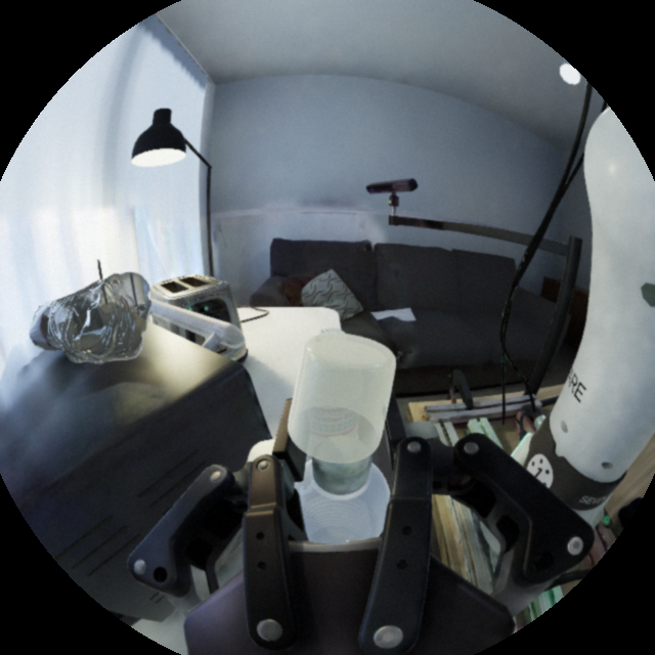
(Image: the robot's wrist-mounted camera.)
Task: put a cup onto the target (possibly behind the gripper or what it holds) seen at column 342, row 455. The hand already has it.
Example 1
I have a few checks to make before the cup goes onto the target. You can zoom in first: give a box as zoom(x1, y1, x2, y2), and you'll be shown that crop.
zoom(200, 310, 410, 520)
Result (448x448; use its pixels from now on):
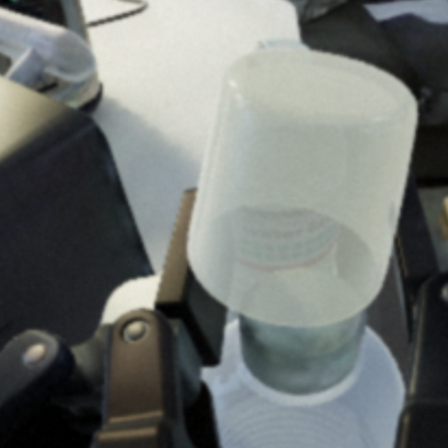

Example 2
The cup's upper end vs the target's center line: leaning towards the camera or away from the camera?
away

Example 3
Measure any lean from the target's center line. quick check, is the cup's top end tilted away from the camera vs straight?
yes

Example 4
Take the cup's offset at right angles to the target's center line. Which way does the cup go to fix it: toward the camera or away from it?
Toward the camera, 3.8 mm.

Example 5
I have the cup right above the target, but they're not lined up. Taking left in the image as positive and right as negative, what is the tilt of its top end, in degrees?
-8°

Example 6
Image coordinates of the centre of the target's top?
[303, 310]

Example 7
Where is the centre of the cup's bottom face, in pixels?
[286, 256]

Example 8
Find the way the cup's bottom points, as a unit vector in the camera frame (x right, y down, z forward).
[-0.15, 0.95, 0.27]

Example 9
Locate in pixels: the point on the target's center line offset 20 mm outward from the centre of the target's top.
[307, 247]

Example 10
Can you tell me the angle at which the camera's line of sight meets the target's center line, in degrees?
37

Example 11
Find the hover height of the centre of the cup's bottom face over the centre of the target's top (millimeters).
13.0

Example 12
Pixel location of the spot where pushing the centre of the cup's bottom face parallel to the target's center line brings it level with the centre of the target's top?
[285, 295]
